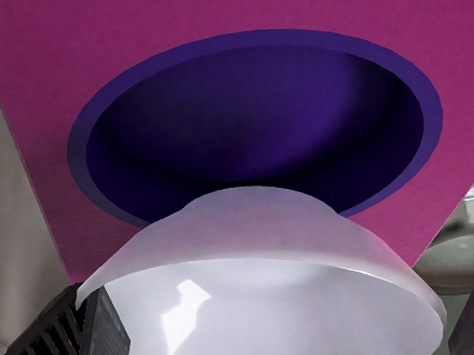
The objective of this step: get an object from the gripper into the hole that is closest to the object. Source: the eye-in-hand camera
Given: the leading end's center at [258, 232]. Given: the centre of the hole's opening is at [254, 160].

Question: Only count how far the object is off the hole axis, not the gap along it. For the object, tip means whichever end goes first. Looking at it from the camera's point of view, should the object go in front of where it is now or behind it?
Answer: front
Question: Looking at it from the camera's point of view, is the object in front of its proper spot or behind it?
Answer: behind
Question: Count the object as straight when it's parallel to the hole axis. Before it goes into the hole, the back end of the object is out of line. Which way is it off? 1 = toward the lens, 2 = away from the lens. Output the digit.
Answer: 1
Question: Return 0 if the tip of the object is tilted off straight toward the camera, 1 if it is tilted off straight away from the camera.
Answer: 1
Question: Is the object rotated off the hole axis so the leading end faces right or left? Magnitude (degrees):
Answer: right, 7°
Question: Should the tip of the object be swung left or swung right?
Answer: It should be swung left.
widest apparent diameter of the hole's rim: 340 px
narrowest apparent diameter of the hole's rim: 185 px
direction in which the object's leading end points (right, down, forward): [0.05, -0.85, 0.52]
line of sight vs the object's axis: 61°
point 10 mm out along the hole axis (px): [260, 205]
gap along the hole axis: 6 mm
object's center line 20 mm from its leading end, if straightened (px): [268, 322]
